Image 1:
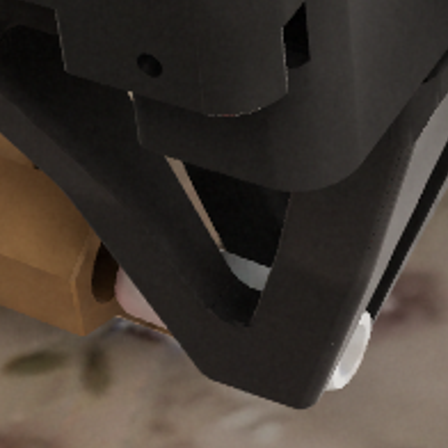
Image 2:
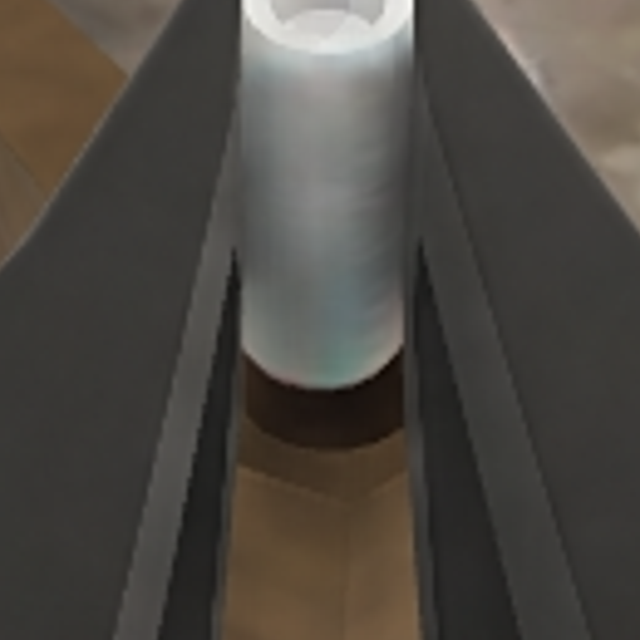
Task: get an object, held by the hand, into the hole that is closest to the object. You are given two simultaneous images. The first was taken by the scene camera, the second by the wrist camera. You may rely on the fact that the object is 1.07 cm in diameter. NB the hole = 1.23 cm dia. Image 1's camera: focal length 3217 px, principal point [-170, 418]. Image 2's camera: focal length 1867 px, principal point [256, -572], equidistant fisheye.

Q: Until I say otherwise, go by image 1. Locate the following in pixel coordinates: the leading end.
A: [135, 266]

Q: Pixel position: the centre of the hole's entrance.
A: [118, 253]

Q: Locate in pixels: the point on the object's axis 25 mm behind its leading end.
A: [326, 340]

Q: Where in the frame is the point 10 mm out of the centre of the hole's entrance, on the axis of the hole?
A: [194, 281]

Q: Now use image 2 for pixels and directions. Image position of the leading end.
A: [320, 337]

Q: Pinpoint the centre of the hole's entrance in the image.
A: [330, 377]

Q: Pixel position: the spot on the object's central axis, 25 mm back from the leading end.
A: [327, 45]

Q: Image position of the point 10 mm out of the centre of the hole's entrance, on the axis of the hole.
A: [332, 274]

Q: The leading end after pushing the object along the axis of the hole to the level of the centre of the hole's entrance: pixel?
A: [320, 354]

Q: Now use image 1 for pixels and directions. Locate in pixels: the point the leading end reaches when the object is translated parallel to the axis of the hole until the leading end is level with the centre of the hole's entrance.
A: [122, 261]

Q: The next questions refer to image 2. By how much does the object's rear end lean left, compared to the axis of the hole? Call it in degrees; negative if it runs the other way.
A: 0

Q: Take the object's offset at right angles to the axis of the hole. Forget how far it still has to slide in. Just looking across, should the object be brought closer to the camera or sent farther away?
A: closer

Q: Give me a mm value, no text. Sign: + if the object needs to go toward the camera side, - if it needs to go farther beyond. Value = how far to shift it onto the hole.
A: 2.0

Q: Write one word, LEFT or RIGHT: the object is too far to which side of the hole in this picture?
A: LEFT

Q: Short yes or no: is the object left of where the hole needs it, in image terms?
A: Yes
